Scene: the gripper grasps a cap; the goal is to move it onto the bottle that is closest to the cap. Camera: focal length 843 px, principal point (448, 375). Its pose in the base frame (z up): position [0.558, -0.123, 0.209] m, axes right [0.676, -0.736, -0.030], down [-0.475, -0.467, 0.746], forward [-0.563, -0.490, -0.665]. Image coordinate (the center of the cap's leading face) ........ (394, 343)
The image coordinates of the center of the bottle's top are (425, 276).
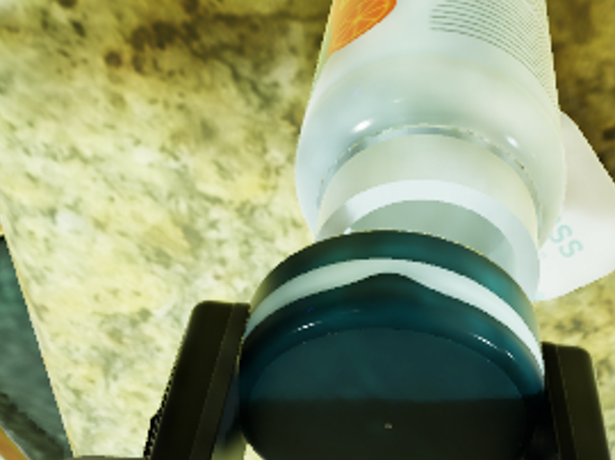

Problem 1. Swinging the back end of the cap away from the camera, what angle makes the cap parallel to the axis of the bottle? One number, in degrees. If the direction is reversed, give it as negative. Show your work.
Leading end at (394, 343)
10 mm back along its center line: (390, 398)
If it were straight, that would be at (388, 398)
The difference has a component of 0.1 px away from the camera
At about 4.9 px/mm, that's 0.1 / 4.9 = 0.0 mm
Its back end leans asin(0.0 / 10) = 0° that way
Answer: 0
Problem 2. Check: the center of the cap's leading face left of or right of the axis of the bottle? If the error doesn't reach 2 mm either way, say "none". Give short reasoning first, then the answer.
Leading end at (394, 343), bottle at (425, 276)
Gap along the axis ≈ 25.1 mm
Pushed straight on, it lands at (405, 229)
Its miss has a component of 23.7 px left
Scale that way ≈ 6.14 px/mm
Offset = 23.7 / 6.14 = 3.9 mm
Answer: Left
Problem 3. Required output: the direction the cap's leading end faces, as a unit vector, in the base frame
[-0.01, 0.02, -1.00]
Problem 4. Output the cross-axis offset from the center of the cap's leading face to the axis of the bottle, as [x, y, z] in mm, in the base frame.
[-5.2, -8.8, 0.0]
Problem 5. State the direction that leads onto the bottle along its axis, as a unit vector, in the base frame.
[0.00, 0.00, -1.00]
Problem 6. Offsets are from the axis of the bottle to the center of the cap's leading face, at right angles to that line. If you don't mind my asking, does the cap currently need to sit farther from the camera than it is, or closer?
farther
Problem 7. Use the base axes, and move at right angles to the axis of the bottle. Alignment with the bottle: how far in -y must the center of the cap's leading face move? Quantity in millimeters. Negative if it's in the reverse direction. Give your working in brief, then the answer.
Move right ≈ 3.9 mm, along [0.60, -0.80, 0.00]
Move away from the camera ≈ 9.5 mm, along [-0.80, -0.60, 0.00]
y: 3.9 × -0.8 + 9.5 × -0.6 = -8.8 mm
Answer: 8.8
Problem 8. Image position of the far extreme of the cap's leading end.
(388, 432)
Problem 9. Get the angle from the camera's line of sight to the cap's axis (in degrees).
46 deg
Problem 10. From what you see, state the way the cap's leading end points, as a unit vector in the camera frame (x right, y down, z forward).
[0.01, -0.75, 0.66]
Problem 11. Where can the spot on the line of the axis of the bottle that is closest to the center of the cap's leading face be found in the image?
(417, 389)
